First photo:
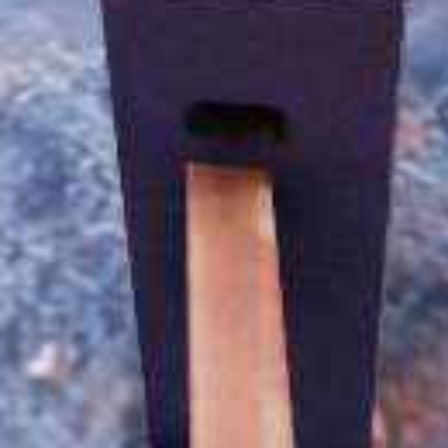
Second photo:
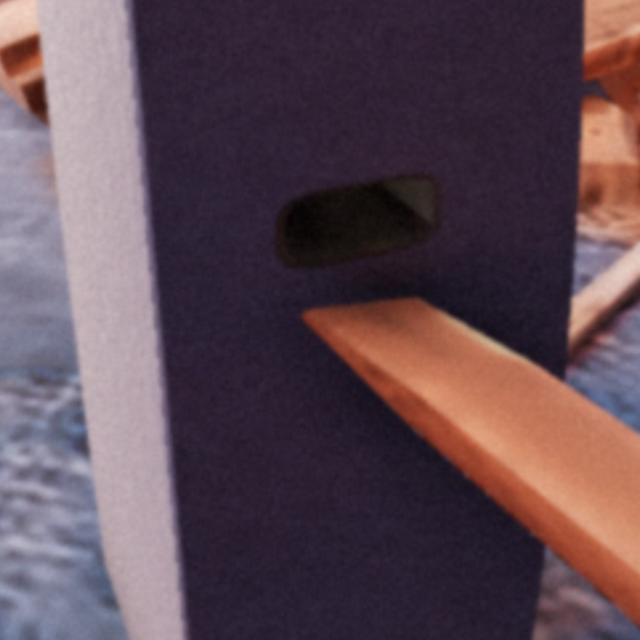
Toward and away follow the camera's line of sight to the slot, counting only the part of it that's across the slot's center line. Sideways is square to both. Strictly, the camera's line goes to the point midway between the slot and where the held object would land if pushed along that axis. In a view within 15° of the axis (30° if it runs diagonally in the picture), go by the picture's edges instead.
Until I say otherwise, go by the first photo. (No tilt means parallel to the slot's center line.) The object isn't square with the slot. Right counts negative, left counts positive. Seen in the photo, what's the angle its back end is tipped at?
-10°
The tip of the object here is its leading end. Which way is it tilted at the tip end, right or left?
left
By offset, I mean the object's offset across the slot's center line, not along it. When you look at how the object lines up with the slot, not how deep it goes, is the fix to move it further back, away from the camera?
No
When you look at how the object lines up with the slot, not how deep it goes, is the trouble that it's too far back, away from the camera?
Yes
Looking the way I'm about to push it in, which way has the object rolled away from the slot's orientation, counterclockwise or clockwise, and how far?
Clockwise, 12°.
